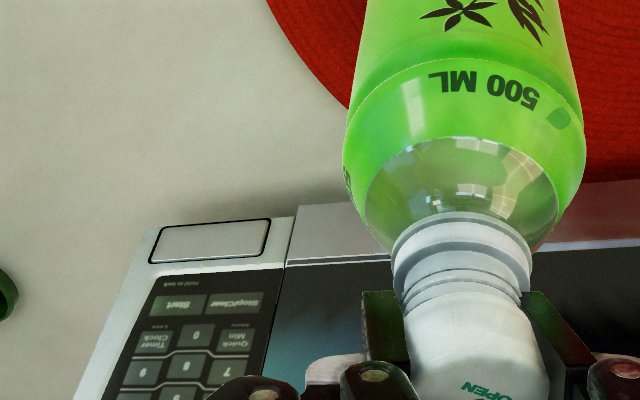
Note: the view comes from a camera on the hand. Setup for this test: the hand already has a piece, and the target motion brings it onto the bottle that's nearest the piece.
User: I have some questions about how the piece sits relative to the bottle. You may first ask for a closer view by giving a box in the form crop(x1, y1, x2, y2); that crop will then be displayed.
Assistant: crop(310, 160, 550, 400)
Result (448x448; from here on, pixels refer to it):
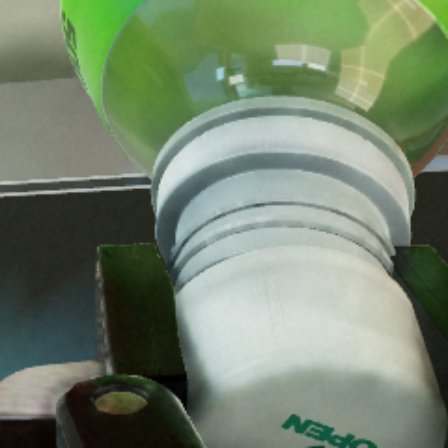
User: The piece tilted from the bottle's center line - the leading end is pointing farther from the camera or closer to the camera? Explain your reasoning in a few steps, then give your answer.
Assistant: If it were straight, the piece would be seen about 53° from end-on
It's seen about 46° from end-on
Its tail end leans 53 - 46 = 7° closer to the camera, so its leading end points farther from the camera
Final answer: farther
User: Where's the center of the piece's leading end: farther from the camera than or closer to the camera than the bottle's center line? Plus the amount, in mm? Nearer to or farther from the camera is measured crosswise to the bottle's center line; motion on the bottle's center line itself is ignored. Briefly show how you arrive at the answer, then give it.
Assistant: Leading end at (281, 339), bottle at (281, 321)
Gap along the axis ≈ 4.1 mm
Pushed straight on, it lands at (281, 310)
Its miss has a component of 10.9 px closer to the camera
Scale that way ≈ 5.41 px/mm
Offset = 10.9 / 5.41 = 2.0 mm
Final answer: 2.0 mm closer
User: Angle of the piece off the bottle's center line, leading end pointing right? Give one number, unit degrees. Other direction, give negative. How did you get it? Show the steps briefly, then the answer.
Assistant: Leading end at (281, 339)
10 mm back along its center line: (296, 407)
If it were straight, that would be at (281, 415)
The difference has a component of 14.5 px right
At about 9.51 px/mm, that's 14.5 / 9.51 = 1.5 mm
Its tail end leans asin(1.5 / 10) = 9° that way, so its leading end points left
Final answer: -9
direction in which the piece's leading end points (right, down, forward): [0.00, -0.57, 0.82]
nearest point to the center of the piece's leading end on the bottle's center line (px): (281, 350)
